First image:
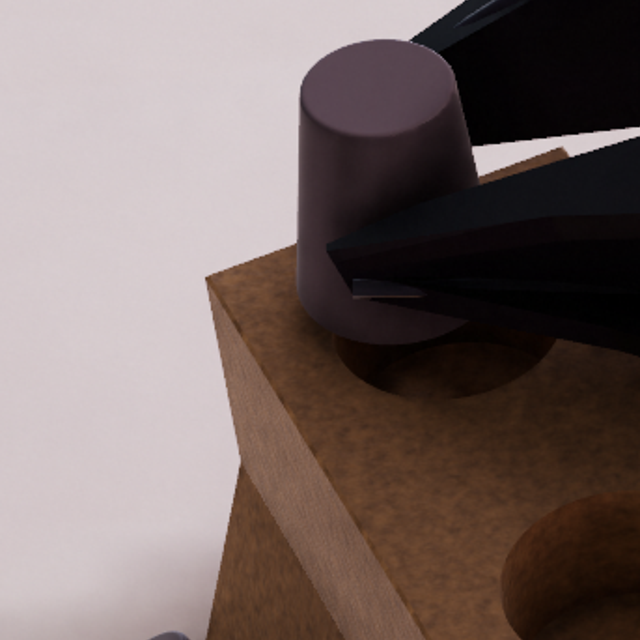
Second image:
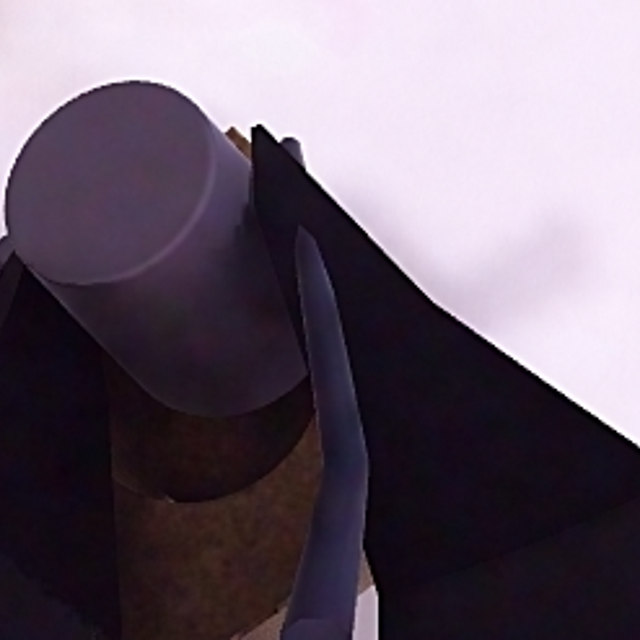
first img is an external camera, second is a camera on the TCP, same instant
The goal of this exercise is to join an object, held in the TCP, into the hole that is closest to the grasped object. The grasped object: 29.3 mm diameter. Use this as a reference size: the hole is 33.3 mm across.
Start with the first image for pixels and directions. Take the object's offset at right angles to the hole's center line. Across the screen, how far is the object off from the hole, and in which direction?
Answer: 6.1 mm to the left
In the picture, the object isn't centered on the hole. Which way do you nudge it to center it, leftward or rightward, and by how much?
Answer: Rightward, 6.1 mm
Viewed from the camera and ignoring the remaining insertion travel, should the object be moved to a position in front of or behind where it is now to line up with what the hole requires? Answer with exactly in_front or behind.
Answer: in_front
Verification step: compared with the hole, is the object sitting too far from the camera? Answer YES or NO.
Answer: YES
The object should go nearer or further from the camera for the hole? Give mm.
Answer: Nearer, 7.3 mm.
